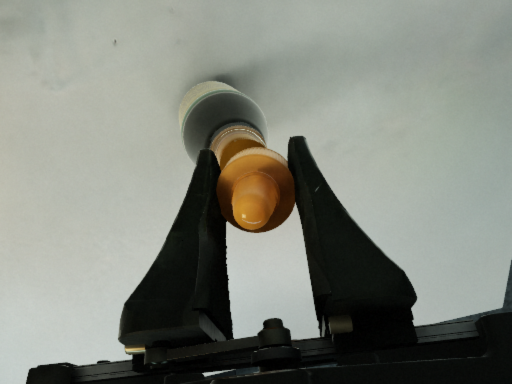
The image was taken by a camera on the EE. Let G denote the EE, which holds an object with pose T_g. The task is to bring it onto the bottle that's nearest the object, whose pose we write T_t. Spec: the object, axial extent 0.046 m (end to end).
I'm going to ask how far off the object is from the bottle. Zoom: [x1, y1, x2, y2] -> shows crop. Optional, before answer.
[190, 110, 360, 280]
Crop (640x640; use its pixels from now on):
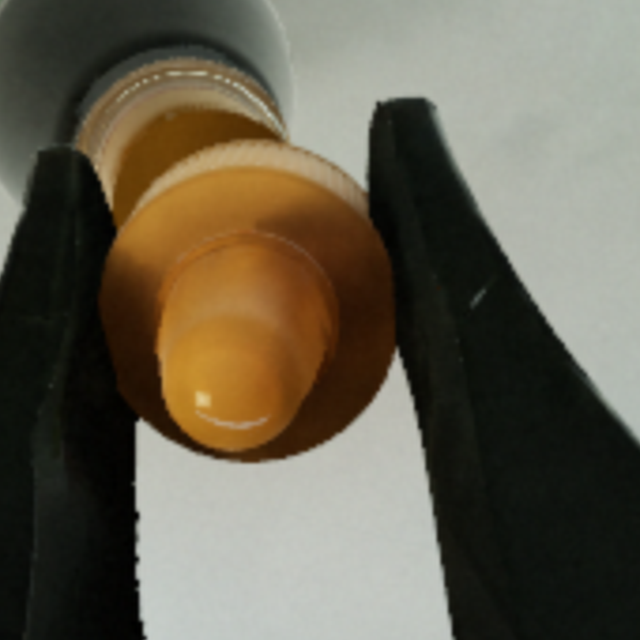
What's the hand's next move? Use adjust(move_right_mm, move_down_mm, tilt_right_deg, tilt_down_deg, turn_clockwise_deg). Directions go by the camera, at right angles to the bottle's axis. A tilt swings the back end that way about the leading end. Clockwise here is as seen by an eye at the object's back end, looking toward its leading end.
adjust(0.4, 0.2, 15, 8, 0)
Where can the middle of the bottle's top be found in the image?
(209, 206)
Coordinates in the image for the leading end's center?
(256, 280)
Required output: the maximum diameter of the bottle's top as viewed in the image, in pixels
196 px
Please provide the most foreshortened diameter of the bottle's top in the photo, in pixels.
183 px
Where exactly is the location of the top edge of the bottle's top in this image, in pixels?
(208, 109)
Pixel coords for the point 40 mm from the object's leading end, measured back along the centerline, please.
(233, 376)
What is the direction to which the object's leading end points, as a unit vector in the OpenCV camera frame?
[0.05, -0.22, 0.97]
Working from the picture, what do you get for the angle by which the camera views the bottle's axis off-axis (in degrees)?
20°
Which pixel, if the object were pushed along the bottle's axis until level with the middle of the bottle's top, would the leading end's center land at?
(206, 205)
